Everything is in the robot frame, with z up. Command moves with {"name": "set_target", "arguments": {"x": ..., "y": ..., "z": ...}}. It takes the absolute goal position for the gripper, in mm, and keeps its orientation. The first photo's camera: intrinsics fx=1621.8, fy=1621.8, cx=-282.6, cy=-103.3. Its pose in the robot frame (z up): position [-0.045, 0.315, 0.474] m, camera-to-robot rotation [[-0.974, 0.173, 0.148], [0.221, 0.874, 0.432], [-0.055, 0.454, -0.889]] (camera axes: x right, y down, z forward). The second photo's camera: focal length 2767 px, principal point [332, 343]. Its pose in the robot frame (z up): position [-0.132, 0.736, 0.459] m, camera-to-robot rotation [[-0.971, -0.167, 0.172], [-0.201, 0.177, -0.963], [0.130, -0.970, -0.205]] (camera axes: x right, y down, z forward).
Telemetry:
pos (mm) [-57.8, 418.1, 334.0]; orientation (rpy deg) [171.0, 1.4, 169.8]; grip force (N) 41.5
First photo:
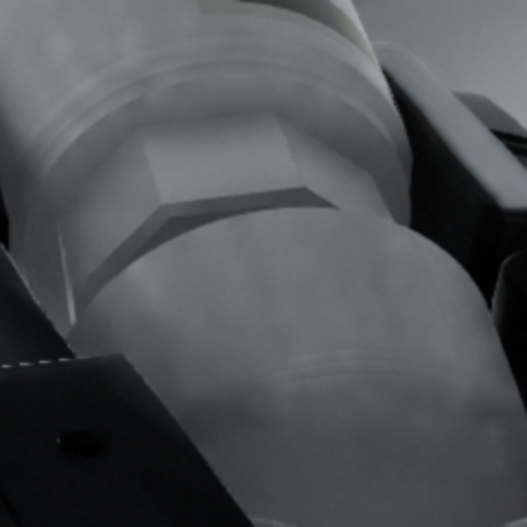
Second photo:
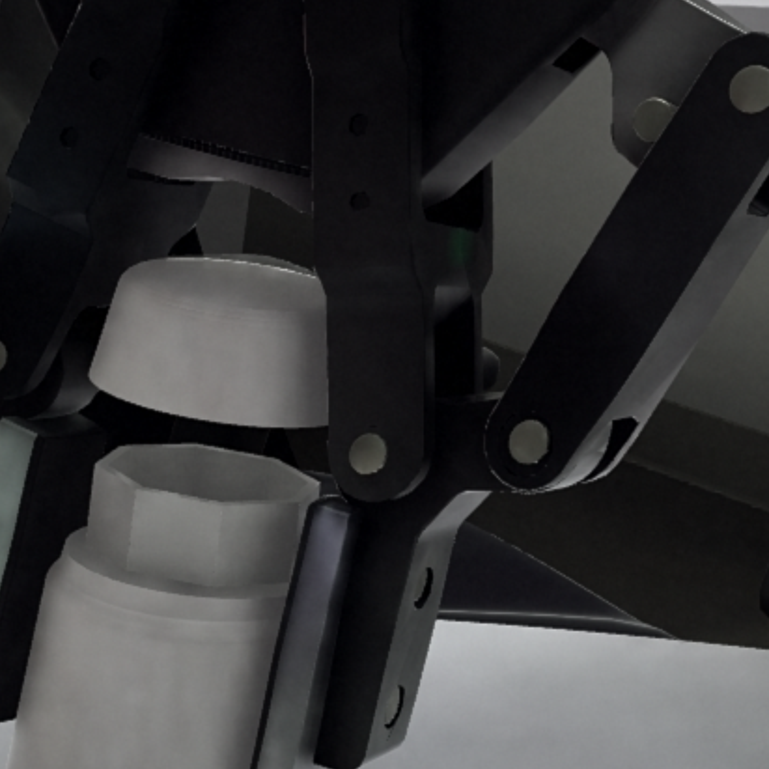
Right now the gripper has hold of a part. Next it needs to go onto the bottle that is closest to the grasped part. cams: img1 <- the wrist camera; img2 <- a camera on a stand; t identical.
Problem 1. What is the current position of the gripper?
[-57.8, 418.1, 334.0]
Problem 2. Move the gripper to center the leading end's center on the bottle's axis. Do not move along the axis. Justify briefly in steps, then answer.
Now at [-57.8, 418.1, 334.0]
Move by [-0.1, 2.4, 0.0]
x: -57.8 - 0.1 = -57.9
y: 418.1 + 2.4 = 420.5
z: 334.0 + 0.0 = 334.0
So: {"name": "set_target", "arguments": {"x": -57.9, "y": 420.5, "z": 334.0}}
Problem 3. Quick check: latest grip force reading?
41.5 N
